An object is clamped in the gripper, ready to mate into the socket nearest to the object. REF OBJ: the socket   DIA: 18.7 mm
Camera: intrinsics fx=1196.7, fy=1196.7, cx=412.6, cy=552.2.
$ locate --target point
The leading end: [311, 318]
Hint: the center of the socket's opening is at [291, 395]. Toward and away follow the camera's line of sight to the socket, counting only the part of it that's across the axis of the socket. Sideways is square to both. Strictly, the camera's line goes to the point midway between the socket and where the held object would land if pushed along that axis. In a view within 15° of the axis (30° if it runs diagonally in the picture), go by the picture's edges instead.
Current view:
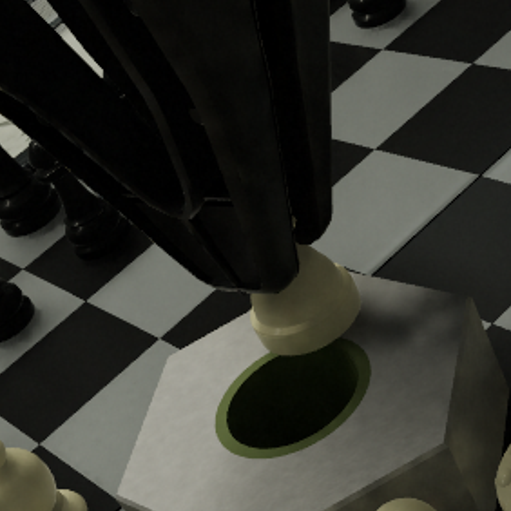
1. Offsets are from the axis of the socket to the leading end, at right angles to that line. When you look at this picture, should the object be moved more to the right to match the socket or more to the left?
left
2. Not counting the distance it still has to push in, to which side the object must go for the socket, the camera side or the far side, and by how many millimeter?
To the camera side, 13.1 mm.
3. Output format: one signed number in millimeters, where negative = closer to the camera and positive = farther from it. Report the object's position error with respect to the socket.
13.1
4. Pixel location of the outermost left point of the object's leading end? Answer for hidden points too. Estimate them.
[263, 345]
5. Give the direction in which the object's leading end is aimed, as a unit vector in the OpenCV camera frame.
[0.34, 0.62, 0.71]
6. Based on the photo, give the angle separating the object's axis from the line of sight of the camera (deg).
57
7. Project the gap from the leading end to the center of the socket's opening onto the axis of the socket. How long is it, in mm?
0.0 mm
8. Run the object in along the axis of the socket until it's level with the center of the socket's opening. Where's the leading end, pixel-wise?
[311, 319]
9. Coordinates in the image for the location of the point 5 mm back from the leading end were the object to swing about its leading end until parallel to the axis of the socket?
[296, 291]
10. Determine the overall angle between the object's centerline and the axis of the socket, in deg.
0
